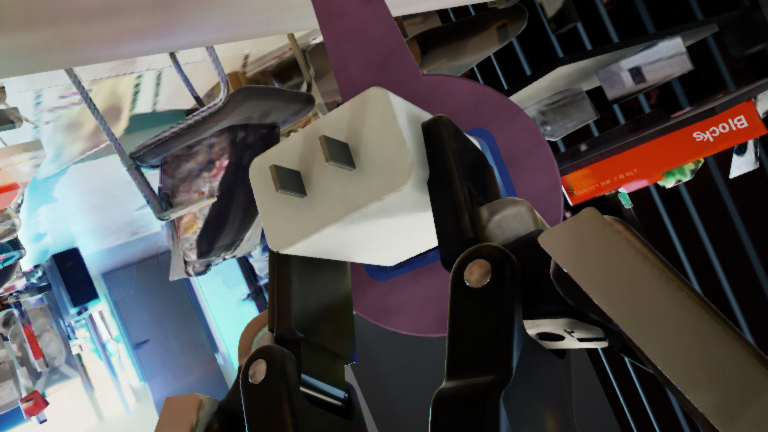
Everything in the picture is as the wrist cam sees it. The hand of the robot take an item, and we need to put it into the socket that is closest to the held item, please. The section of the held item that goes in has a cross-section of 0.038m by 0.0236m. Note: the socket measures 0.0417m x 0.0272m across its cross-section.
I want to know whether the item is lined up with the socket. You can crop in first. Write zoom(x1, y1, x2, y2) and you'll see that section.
zoom(240, 40, 620, 420)
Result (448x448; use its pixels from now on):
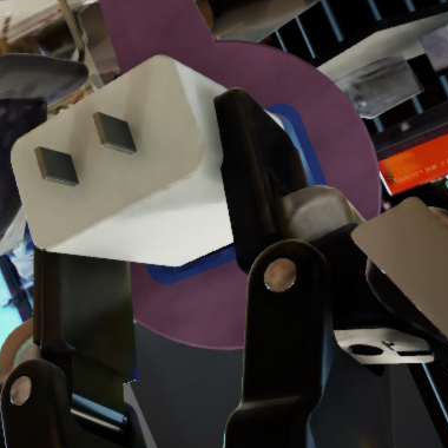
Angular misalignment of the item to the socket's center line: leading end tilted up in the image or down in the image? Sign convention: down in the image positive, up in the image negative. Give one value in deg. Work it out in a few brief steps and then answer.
Leading end at [222, 193]
50 mm back along its center line: [95, 153]
If it were straight, that would be at [213, 192]
The difference has a component of 40.2 px up in the image
At about 5.9 px/mm, that's 40.2 / 5.9 = 6.8 mm
Its tail end leans asin(6.8 / 50) = 8° that way, so its leading end points down in the image
Answer: +8
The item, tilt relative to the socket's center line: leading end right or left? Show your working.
Leading end at [222, 193]
50 mm back along its center line: [95, 153]
If it were straight, that would be at [213, 192]
The difference has a component of 121.1 px left
At about 5.86 px/mm, that's 121.1 / 5.86 = 20.7 mm
Its tail end leans asin(20.7 / 50) = 24° that way, so its leading end points right
Answer: right
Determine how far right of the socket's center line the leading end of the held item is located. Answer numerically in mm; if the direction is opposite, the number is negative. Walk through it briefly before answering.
Leading end at [222, 193], socket at [223, 195]
Gap along the axis ≈ 9.4 mm
Pushed straight in, it lands at [223, 193]
Its miss has a component of 0.4 px right
Scale that way ≈ 4.27 px/mm
Offset = 0.4 / 4.27 = 0.1 mm
Answer: +0.1
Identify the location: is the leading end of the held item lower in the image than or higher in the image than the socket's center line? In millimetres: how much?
0.4 mm higher
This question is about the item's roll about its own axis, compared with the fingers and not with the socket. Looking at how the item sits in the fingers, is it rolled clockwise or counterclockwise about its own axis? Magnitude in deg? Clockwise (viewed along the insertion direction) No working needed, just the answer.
0 deg
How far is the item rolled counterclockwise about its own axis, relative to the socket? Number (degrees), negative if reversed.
+1
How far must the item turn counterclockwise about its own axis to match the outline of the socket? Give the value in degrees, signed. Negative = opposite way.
-1
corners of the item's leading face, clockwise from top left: [139, 182], [277, 109], [315, 205], [170, 274]
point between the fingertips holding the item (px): [162, 163]
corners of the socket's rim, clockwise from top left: [120, 175], [284, 107], [329, 216], [163, 281]
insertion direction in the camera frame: [0.09, -0.01, 1.00]
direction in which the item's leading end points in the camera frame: [0.50, 0.12, 0.86]
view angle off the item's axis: 28 deg
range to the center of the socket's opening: 20.1 cm
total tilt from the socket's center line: 26 deg
